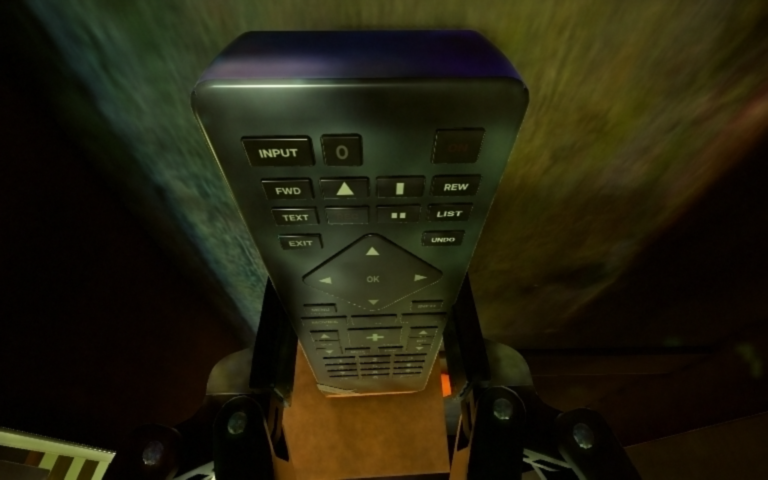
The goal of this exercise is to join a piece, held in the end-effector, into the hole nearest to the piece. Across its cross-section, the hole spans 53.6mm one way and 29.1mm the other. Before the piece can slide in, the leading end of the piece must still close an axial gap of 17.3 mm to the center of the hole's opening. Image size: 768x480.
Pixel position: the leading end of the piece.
x=373, y=367
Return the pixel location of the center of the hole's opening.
x=372, y=367
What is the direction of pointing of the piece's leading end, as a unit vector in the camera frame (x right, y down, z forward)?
[-0.01, 0.61, 0.79]
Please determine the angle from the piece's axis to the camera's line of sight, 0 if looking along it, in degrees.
18°
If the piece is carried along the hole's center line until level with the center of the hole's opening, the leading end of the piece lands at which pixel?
x=372, y=367
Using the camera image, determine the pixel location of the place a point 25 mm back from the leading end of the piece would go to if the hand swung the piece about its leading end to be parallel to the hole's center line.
x=373, y=366
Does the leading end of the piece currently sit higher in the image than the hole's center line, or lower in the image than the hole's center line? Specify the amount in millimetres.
lower, 0.2 mm
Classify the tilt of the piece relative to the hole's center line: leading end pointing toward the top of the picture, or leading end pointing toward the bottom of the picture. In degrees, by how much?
down, 17°
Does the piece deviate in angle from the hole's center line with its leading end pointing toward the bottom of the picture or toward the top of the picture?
down
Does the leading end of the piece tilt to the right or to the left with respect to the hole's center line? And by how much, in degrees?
right, 1°
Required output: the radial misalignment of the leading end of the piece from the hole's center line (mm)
0.3 mm
